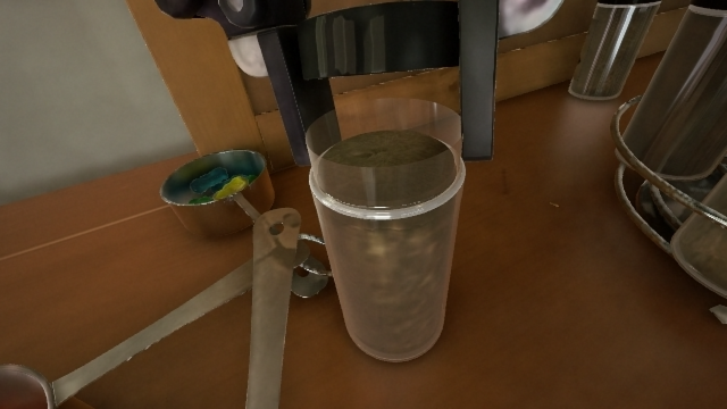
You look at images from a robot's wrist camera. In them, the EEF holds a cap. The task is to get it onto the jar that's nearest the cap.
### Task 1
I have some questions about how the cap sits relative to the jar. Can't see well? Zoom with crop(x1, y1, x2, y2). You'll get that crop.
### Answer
crop(190, 0, 520, 330)
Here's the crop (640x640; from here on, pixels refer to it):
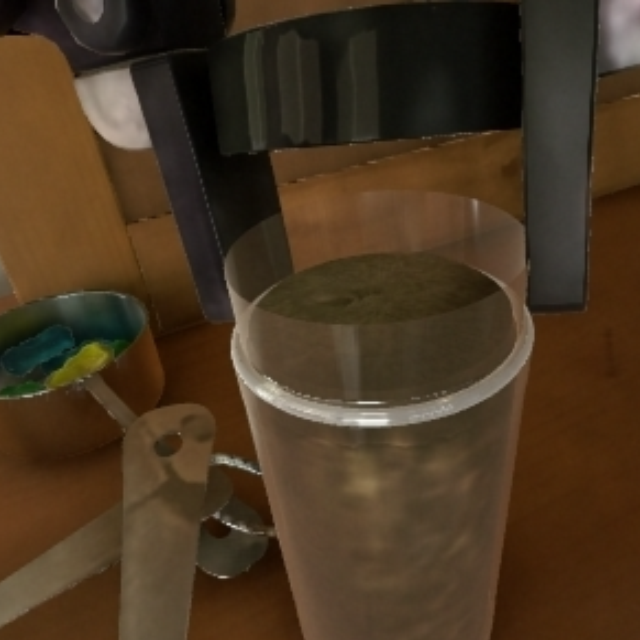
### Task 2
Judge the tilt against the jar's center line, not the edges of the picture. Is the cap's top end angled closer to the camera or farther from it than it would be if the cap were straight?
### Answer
It's angled farther from the camera.
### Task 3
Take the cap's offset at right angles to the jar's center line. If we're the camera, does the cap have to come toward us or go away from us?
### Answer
toward us
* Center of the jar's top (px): (377, 309)
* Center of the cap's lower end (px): (376, 141)
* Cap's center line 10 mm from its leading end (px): (372, 61)
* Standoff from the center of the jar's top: 18 mm
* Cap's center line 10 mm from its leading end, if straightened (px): (372, 61)
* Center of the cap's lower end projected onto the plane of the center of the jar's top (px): (382, 260)
